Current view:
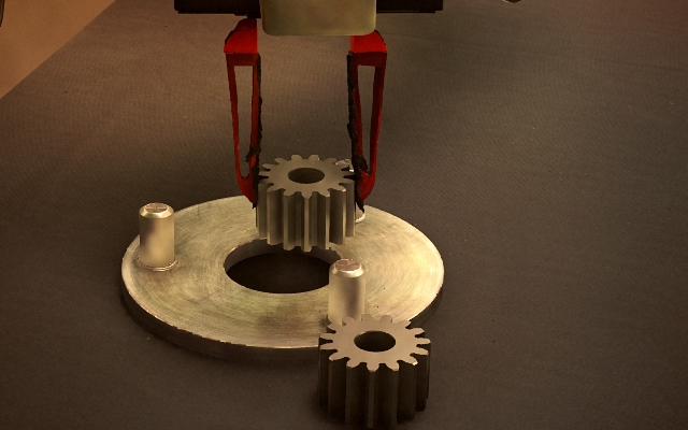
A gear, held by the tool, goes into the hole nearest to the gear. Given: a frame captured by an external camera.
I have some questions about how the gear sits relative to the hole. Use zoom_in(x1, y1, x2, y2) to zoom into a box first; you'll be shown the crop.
zoom_in(190, 90, 440, 340)
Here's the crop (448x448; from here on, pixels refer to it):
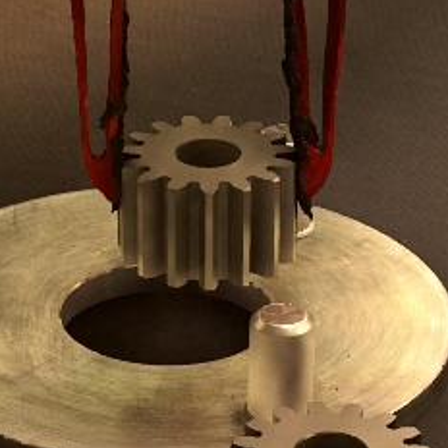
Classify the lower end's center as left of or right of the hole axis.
Right
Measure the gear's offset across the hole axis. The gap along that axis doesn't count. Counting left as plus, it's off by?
-9.3 mm
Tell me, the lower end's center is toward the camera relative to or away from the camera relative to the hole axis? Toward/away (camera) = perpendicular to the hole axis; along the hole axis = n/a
Away
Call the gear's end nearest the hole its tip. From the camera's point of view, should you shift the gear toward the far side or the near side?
The near side
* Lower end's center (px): (207, 249)
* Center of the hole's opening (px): (167, 312)
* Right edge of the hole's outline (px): (274, 313)
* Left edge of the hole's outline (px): (59, 310)
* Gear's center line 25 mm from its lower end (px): (207, 153)
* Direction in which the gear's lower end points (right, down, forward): [-0.01, 0.89, 0.45]
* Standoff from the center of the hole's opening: 15.1 mm
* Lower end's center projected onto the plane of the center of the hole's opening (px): (206, 305)
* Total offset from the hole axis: 10.0 mm
